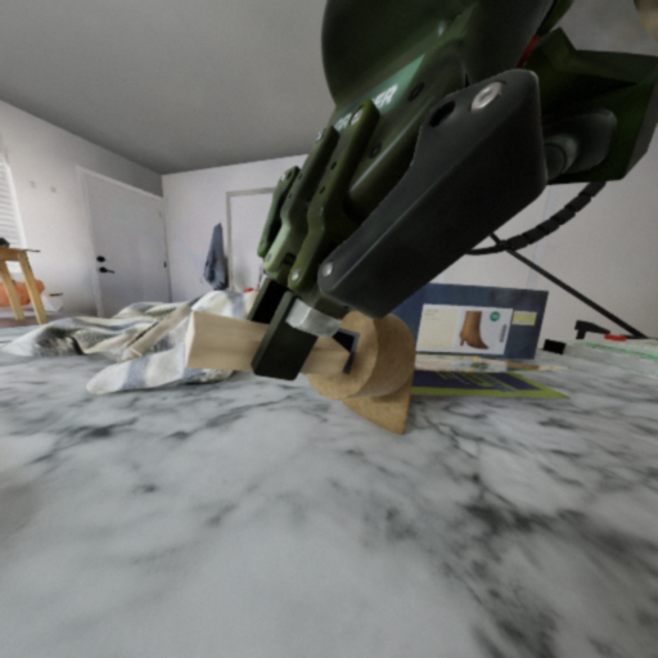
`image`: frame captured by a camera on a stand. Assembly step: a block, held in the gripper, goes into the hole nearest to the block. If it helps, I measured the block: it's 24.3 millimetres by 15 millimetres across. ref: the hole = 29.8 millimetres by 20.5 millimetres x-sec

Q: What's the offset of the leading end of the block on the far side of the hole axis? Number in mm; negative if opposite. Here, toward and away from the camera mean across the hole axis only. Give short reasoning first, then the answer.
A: Leading end at (334,354), hole at (333,346)
Gap along the axis ≈ 3.3 mm
Pushed straight in, it lands at (338,354)
Its miss has a component of 6.1 px nearer to the camera
Scale that way ≈ 1.14 px/mm
Offset = 6.1 / 1.14 = 5.4 mm
=> -5.4
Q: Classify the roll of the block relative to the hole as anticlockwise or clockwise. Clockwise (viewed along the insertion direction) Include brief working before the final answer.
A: Across its leading end, its midline runs from (330,364) to (339,343)
Matched to the hole, that would run from (332,365) to (337,342)
So it's rolled about 13° clockwise
=> Clockwise
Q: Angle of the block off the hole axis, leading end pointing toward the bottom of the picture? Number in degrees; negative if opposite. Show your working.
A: Leading end at (334,354)
50 mm back along its center line: (254,344)
If it were straight, that would be at (259,345)
The difference has a component of 0.5 px toward the top of the picture
At about 2.15 px/mm, that's 0.5 / 2.15 = 0.2 mm
Its back end leans asin(0.2 / 50) = 0° that way
=> 0
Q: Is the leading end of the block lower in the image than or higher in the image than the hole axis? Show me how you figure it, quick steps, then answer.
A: Leading end at (334,354), hole at (333,346)
Gap along the axis ≈ 3.3 mm
Pushed straight in, it lands at (338,354)
Its miss has a component of 7.6 px toward the bottom of the picture
Scale that way ≈ 1.58 px/mm
Offset = 7.6 / 1.58 = 4.8 mm
=> Lower
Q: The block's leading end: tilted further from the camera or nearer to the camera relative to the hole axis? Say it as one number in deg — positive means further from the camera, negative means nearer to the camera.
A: -7
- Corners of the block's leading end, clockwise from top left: (329,334), (351,353), (341,375), (321,354)
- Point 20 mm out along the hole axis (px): (309,342)
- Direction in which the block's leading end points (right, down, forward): [0.79, 0.16, 0.59]
